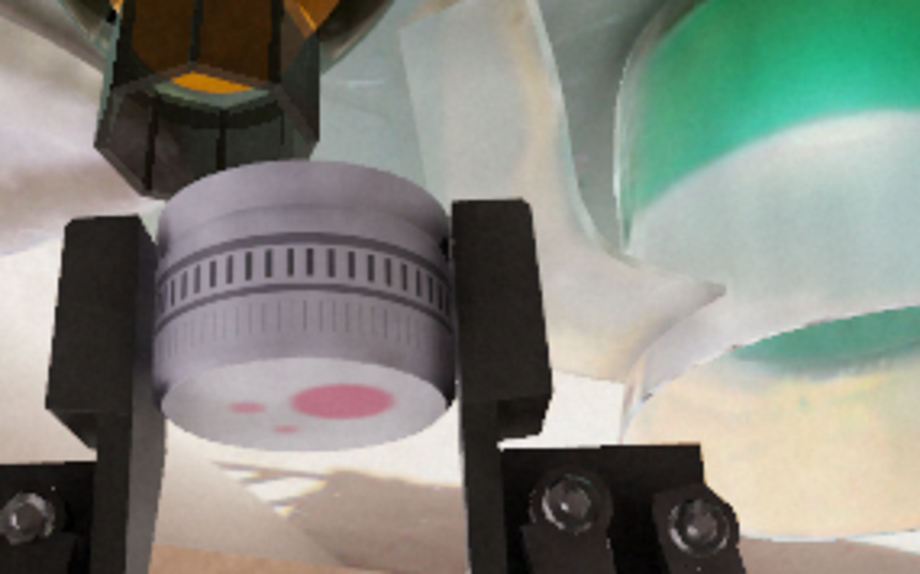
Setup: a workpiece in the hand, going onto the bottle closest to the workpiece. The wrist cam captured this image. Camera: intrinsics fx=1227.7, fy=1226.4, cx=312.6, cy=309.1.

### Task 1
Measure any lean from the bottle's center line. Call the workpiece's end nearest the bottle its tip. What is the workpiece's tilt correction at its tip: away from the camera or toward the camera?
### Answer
The tip needs 10° away from the camera.
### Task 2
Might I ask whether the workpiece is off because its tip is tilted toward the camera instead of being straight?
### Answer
Yes
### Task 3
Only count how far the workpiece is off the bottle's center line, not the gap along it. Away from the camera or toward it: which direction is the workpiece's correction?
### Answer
Away from the camera.
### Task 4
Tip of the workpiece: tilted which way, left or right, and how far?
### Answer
2° to the left
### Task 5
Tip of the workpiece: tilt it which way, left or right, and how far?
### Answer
2° to the right
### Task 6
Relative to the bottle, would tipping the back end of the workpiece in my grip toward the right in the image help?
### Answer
No
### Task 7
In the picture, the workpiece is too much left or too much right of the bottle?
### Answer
Too much right
